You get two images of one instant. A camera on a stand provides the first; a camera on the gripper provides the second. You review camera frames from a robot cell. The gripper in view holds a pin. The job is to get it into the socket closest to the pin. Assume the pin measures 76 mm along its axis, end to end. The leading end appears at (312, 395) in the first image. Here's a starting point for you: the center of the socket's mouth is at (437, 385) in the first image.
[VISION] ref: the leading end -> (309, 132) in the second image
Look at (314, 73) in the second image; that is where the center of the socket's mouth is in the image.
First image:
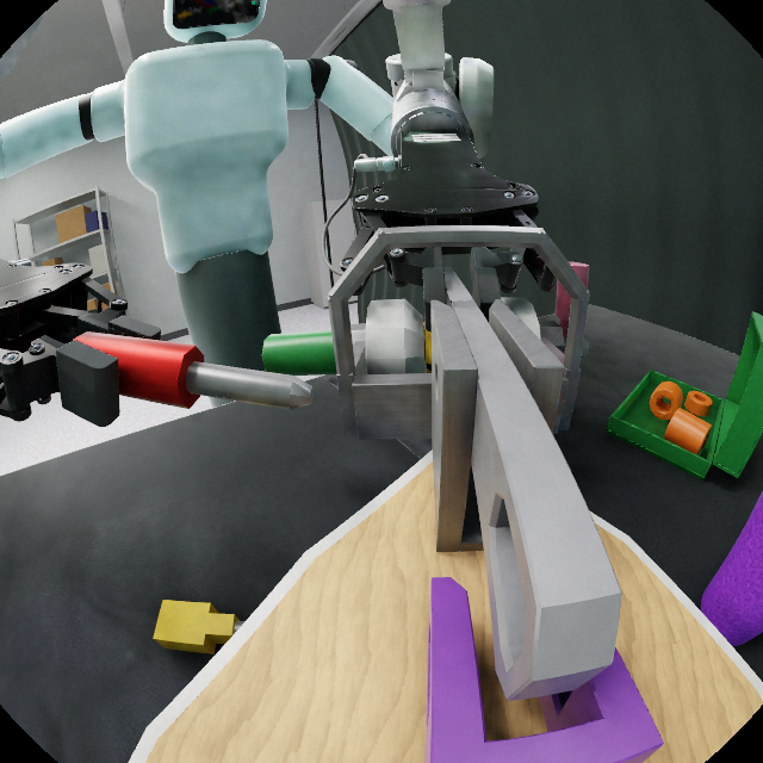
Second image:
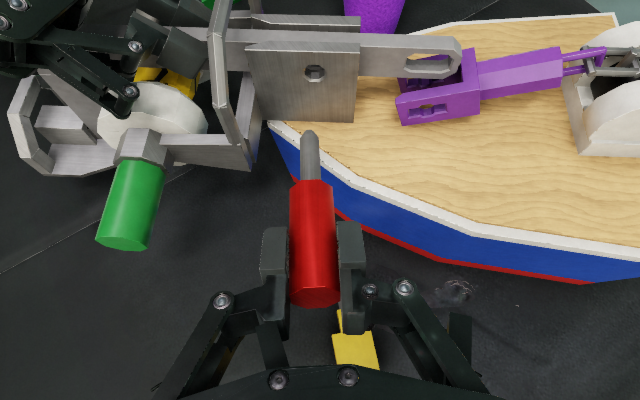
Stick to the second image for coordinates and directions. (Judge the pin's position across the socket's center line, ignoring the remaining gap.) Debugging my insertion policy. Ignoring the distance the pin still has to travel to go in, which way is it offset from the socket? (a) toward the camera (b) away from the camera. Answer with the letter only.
b

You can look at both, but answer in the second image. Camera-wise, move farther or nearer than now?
Nearer

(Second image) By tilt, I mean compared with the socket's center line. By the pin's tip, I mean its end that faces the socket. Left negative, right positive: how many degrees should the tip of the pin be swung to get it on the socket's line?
5.0°

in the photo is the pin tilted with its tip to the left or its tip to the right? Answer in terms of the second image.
left

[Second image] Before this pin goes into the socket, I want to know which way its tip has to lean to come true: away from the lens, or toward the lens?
Toward the lens

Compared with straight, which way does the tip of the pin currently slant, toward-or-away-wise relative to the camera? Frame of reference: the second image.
Away from the camera

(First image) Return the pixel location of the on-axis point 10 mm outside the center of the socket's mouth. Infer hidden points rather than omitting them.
(394, 386)

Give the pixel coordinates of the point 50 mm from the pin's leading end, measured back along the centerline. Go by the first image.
(144, 369)

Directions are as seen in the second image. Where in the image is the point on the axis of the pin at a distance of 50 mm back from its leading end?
(312, 229)

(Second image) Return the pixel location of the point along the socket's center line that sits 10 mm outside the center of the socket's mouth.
(313, 90)

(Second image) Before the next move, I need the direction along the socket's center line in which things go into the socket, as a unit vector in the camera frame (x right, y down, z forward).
[0.06, -0.91, 0.41]

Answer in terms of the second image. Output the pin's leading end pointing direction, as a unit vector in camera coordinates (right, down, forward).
[-0.04, -0.79, 0.61]

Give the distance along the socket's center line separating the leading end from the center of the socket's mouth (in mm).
31 mm

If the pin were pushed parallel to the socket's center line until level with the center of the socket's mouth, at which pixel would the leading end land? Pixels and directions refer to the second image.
(314, 76)

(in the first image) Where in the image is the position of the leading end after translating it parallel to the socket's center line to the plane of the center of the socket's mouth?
(437, 393)

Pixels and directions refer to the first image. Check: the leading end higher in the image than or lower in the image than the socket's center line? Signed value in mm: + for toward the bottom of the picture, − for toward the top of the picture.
2

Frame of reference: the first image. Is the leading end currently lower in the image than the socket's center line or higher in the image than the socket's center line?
Lower
